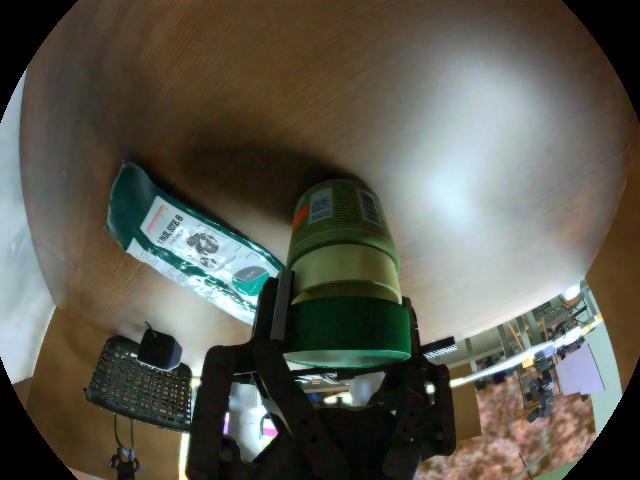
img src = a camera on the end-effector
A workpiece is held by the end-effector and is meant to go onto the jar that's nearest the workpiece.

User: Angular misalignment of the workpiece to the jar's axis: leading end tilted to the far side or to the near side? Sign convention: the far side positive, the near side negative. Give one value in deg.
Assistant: -5

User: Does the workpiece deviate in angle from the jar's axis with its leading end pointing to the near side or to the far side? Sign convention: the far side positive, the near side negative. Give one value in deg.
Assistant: -5

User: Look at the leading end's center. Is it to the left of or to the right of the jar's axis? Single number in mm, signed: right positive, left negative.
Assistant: 0

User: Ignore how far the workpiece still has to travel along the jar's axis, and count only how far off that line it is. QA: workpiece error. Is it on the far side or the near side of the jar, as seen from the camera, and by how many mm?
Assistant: Far side, 4 mm

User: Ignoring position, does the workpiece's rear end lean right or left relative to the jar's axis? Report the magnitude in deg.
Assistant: Left, 3°

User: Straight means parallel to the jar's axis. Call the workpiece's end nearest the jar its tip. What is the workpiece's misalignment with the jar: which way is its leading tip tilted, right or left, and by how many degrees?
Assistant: Right, 3 degrees

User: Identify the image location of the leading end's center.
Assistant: [345, 320]

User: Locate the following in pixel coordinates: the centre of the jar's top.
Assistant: [345, 310]

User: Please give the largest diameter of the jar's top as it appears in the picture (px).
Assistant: 114 px

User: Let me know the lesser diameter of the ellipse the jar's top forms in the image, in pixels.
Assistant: 50 px

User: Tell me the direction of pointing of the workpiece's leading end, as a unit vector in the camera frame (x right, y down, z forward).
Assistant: [0.05, -0.79, 0.61]

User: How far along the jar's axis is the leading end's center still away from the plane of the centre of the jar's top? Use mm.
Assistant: 4 mm

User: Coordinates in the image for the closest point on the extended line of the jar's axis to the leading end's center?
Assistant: [345, 317]

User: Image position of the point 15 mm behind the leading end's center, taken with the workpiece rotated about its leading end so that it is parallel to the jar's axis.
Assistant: [346, 346]

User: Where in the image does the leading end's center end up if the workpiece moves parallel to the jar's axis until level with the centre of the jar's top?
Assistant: [345, 313]
